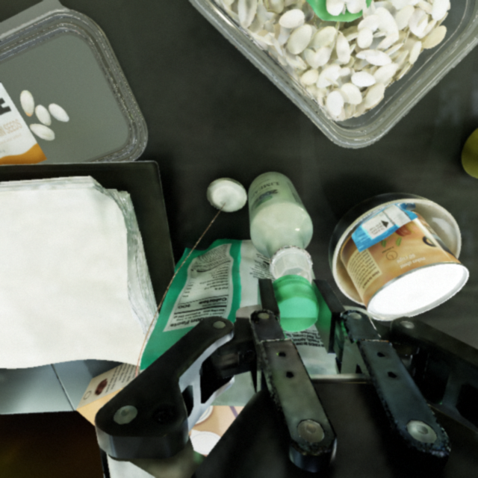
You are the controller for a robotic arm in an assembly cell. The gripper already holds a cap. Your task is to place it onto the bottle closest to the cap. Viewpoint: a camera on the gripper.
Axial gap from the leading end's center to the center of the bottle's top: 0.007 m
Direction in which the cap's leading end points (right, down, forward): [-0.01, -0.47, 0.88]
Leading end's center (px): [290, 292]

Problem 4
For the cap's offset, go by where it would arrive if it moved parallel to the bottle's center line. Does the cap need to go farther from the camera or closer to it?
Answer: Closer to the camera, by 2 mm.

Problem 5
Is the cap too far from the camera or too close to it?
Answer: Too far from the camera, by 2 mm.
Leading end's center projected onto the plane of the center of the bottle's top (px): [288, 285]
